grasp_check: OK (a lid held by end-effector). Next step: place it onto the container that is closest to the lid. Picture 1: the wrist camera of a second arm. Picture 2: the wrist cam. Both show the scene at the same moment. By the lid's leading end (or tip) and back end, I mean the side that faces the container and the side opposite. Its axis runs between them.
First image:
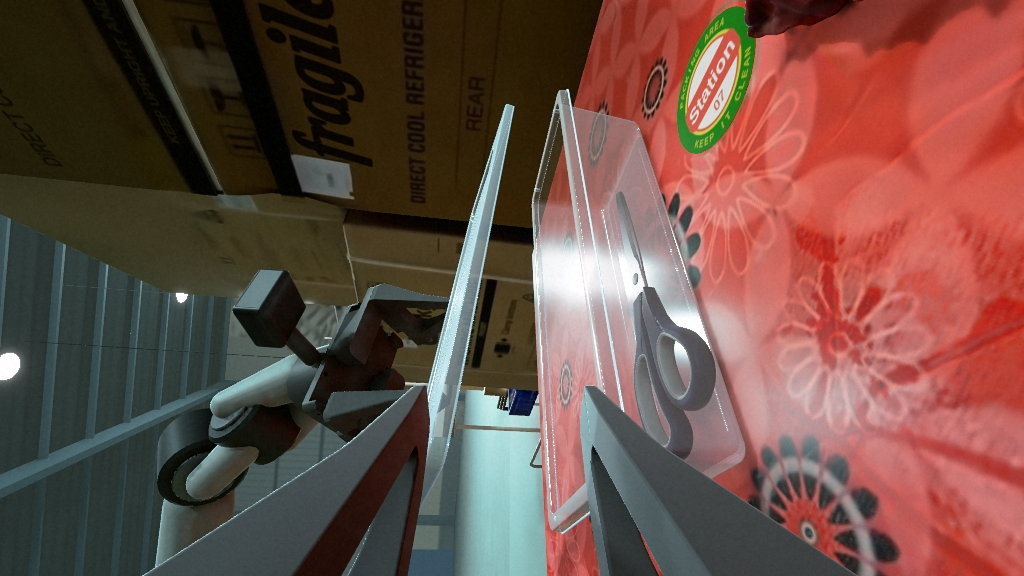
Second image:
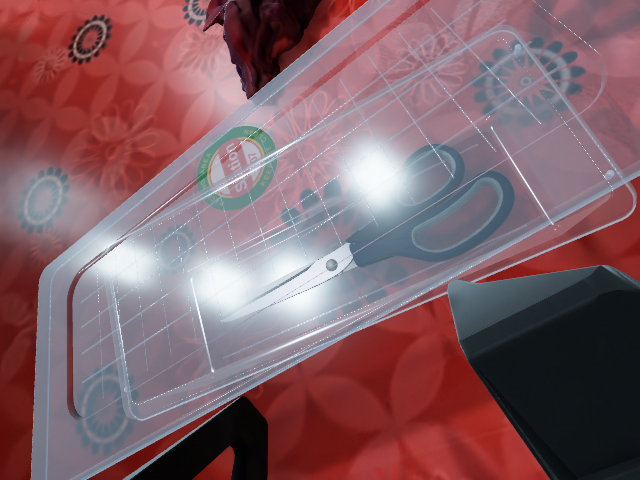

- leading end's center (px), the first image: (469, 279)
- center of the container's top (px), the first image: (554, 276)
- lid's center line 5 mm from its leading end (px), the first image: (462, 277)
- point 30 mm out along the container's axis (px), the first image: (509, 272)
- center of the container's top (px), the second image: (307, 230)
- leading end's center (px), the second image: (264, 220)
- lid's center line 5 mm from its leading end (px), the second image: (256, 215)
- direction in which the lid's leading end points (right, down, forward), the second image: [0.50, 0.32, 0.81]
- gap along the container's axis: 54.7 mm
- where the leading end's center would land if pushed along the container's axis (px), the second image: (313, 250)
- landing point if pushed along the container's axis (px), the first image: (550, 286)
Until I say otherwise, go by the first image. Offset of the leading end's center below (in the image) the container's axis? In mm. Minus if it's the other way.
6.6
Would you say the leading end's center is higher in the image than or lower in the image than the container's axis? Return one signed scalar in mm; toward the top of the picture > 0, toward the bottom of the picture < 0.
-6.6
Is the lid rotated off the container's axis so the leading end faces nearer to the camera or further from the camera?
further
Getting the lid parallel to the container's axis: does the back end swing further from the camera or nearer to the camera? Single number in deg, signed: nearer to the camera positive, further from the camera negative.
-2
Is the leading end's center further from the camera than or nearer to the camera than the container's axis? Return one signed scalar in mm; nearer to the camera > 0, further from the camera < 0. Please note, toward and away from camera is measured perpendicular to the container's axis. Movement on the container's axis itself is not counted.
-9.7
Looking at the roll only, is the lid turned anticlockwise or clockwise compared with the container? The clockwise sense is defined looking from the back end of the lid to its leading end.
anticlockwise
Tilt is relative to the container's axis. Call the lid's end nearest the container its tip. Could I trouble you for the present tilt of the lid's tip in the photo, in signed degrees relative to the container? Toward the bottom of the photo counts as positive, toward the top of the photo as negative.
+11°
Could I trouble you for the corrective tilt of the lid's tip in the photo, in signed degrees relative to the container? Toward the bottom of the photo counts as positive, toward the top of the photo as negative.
-11°
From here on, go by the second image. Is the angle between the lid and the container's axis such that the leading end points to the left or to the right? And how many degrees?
right, 10°
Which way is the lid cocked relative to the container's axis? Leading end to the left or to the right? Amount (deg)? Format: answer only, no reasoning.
right, 10°
